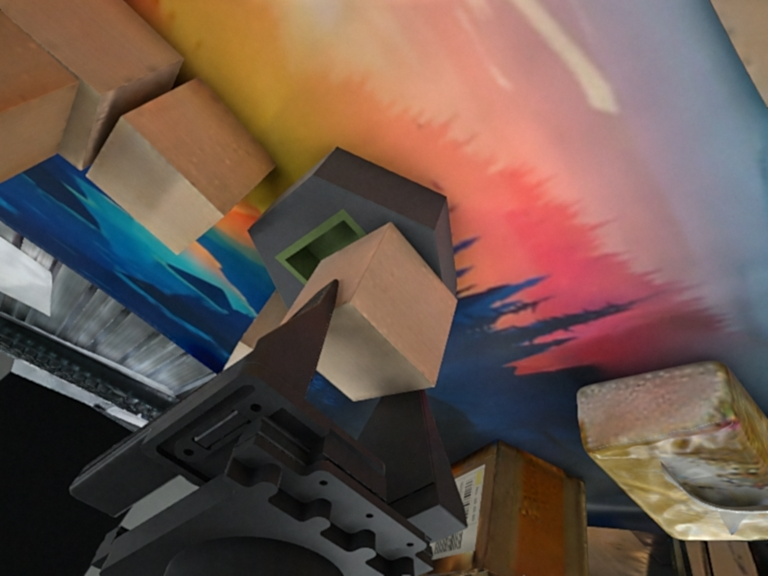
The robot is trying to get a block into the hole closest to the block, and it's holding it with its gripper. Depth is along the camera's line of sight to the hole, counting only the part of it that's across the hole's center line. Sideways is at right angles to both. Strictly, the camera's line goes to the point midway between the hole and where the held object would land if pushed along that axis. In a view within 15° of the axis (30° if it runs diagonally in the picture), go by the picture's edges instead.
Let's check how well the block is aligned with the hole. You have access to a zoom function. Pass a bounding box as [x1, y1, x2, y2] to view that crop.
[150, 80, 550, 480]
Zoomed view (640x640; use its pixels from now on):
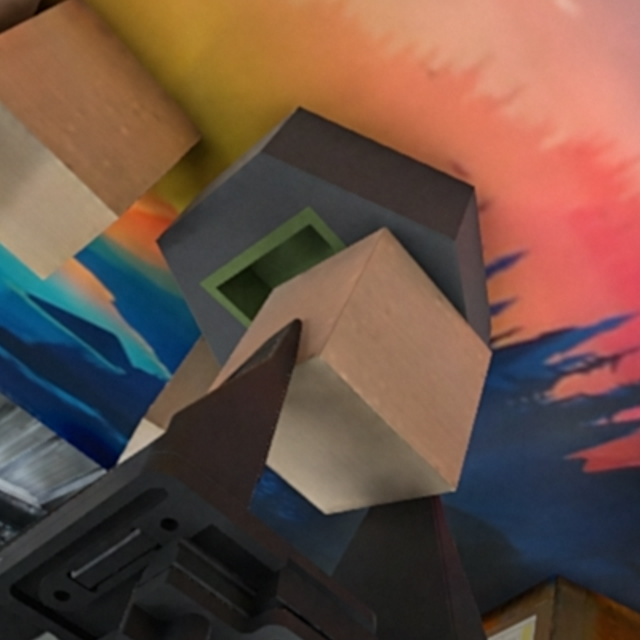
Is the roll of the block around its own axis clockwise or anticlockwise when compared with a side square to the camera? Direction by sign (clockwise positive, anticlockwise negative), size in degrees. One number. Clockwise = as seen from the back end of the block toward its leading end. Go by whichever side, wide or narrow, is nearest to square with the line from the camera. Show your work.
Across its leading end, its midline runs from (325, 259) to (429, 373)
Square to the camera, that would run from (304, 285) to (456, 353)
So it's rolled about 32° clockwise
Final answer: +32
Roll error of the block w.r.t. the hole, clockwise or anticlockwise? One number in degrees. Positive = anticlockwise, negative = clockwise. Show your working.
Across its leading end, its midline runs from (325, 259) to (429, 373)
Matched to the hole, that would run from (323, 260) to (431, 372)
So it's rolled about 1° clockwise
Final answer: -1
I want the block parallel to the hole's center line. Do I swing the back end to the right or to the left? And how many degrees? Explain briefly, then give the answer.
Leading end at (380, 319)
50 mm back along its center line: (331, 427)
If it were straight, that would be at (333, 426)
The difference has a component of 0.7 px to the left
At about 3.24 px/mm, that's 0.7 / 3.24 = 0.2 mm
Its back end leans asin(0.2 / 50) = 0° that way
Final answer: 0°
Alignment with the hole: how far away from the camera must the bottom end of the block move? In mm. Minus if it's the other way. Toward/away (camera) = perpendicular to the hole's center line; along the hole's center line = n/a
+15.8
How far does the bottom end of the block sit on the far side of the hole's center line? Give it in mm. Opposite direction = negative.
-15.8
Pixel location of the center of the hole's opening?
(316, 315)
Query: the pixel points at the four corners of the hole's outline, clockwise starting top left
(214, 287), (310, 223), (423, 344), (320, 386)
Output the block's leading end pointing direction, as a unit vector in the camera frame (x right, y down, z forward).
[0.31, -0.68, 0.67]
